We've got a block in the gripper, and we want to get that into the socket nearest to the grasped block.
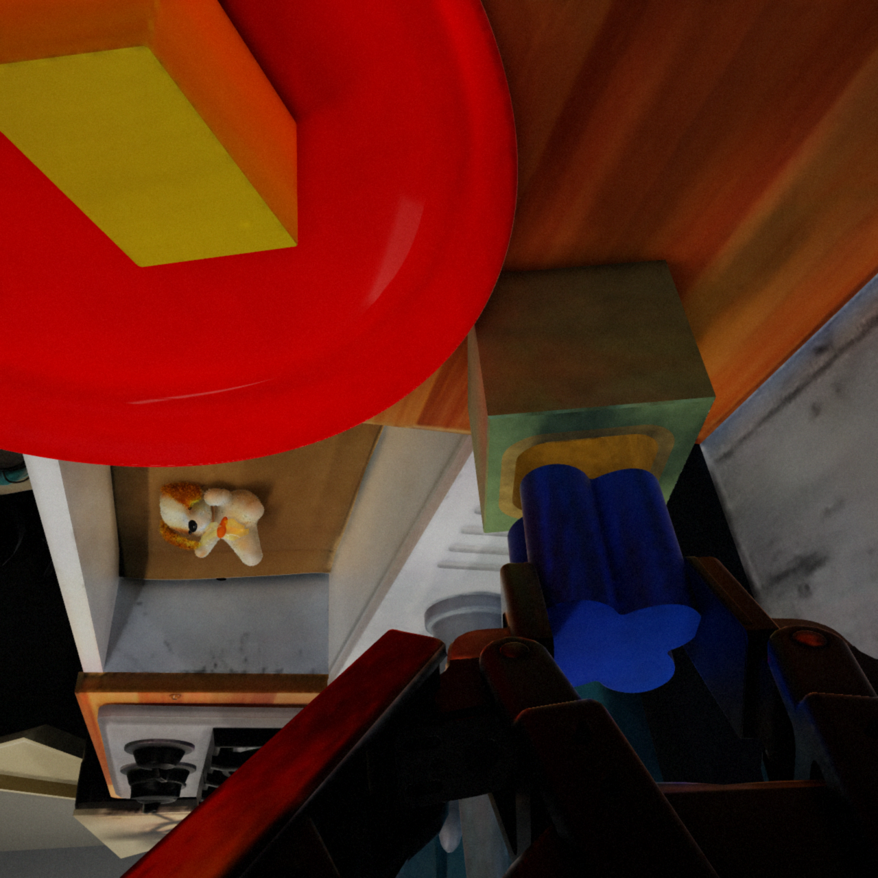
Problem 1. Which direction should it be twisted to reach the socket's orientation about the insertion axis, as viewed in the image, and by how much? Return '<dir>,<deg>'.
counterclockwise,8
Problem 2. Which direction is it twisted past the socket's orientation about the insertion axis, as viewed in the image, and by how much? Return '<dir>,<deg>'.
clockwise,8
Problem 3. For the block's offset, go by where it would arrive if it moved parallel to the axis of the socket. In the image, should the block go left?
No
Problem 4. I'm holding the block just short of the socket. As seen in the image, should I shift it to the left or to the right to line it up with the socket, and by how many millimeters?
To the right, 2.4 mm
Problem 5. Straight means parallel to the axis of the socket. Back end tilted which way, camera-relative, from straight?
Toward the camera.
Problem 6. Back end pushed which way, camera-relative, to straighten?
Away from the camera.
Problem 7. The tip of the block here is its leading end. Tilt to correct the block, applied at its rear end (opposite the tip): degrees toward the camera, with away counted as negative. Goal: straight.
-14°
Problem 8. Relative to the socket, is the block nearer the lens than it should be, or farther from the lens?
Nearer
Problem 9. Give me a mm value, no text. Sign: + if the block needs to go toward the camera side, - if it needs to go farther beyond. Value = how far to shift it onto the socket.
-2.4
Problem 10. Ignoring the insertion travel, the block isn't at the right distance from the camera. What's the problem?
It's too close to the camera.
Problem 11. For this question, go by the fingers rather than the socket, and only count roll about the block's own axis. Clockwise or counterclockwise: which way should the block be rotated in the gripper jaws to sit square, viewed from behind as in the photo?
Counterclockwise
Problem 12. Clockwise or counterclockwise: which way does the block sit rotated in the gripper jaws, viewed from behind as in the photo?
Clockwise
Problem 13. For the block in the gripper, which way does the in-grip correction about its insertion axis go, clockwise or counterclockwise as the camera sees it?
counterclockwise
